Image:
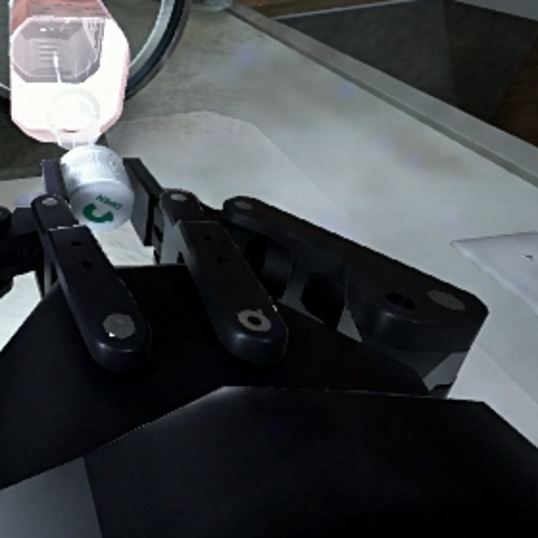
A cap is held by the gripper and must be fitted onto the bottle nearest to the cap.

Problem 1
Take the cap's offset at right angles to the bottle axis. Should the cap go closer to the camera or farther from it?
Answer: Farther
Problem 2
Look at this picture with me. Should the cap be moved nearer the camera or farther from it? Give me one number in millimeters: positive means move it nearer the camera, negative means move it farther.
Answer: -2.1 mm
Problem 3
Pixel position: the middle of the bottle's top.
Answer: (77,132)
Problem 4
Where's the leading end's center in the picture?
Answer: (88,173)
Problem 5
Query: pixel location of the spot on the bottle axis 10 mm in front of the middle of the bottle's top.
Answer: (80,143)
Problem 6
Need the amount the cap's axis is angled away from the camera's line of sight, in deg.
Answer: 39.3°
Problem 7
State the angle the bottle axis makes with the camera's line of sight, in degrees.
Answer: 32.1°
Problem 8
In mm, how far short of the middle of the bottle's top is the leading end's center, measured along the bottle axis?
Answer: 38.3 mm
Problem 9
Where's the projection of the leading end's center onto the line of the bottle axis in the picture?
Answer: (87,177)
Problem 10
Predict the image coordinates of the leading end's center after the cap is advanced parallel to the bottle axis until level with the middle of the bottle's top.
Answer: (77,129)
